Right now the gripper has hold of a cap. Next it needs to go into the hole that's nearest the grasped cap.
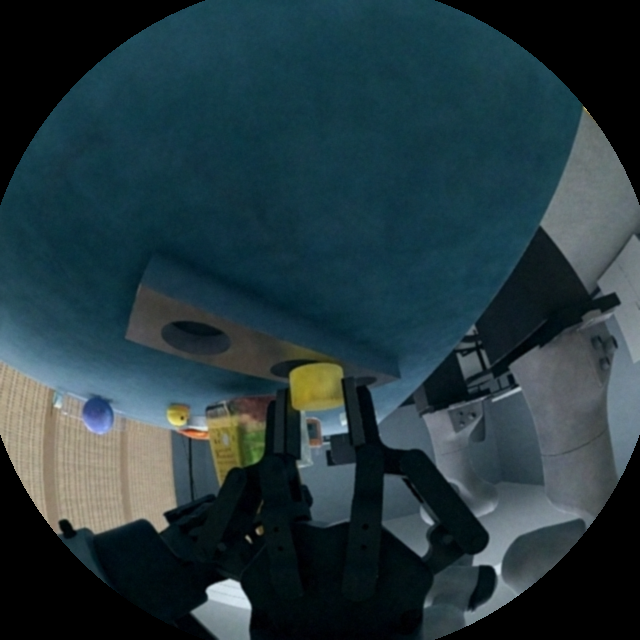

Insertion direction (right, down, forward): [-0.11, -0.85, 0.52]
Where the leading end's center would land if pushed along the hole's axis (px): [315, 370]
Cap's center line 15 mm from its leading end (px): [318, 398]
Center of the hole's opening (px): [298, 369]
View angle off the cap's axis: 71.3°
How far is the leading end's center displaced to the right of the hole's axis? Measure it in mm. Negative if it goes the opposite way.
+9.9
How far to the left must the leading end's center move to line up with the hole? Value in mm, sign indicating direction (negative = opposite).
+9.9
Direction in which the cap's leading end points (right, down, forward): [-0.11, -0.85, 0.52]
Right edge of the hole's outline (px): [326, 367]
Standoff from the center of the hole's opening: 1.4 mm
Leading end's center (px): [316, 372]
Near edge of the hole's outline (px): [296, 359]
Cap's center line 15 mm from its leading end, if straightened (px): [318, 398]
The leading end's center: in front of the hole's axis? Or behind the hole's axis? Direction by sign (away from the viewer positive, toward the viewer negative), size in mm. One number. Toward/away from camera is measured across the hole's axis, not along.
+3.3
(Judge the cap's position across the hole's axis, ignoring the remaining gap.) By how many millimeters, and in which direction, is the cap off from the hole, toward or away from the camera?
3.3 mm away from the camera
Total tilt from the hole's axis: 0.3°
